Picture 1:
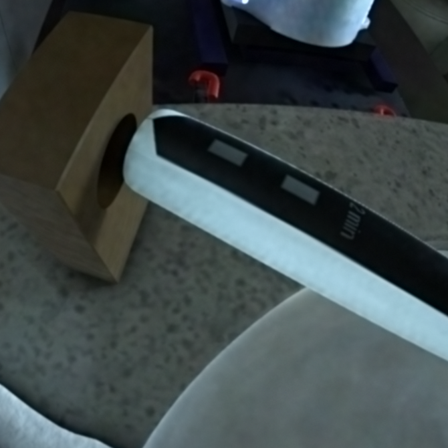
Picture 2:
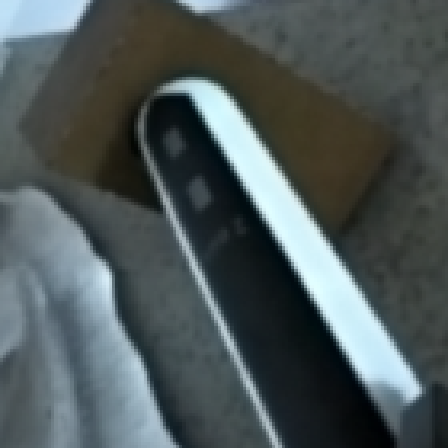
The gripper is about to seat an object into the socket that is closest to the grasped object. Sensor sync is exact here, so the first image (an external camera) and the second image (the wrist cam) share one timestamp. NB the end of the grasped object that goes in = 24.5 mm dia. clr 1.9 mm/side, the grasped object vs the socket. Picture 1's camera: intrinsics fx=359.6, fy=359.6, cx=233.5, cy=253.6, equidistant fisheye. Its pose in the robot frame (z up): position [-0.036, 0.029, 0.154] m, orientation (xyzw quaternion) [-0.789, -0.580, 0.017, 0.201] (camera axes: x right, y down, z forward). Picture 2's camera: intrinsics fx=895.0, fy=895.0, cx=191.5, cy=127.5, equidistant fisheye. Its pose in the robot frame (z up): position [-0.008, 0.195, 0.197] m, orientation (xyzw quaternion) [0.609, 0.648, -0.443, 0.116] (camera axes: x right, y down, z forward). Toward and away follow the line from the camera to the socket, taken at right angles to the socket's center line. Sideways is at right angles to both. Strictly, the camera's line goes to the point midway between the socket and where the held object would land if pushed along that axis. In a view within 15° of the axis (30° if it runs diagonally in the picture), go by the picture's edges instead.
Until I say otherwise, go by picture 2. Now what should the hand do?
Swing the object's rear end 12° up in the image, pivoting on its leading end. Shift the object 2.2 mm down in the image and 6.4 mm away from the camera. Then slide it straight in.
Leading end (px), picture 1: (146, 147)
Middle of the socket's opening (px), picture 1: (118, 161)
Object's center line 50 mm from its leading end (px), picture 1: (318, 232)
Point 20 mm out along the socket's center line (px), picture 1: (185, 182)
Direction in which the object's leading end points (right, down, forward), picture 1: [-0.89, -0.46, 0.03]
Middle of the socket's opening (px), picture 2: (181, 127)
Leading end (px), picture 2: (184, 118)
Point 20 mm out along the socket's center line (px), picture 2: (219, 161)
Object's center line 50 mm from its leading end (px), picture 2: (253, 249)
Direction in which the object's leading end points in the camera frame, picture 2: [-0.28, -0.52, 0.81]
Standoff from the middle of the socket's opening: 7.2 mm
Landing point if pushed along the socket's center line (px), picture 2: (171, 107)
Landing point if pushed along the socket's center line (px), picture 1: (121, 140)
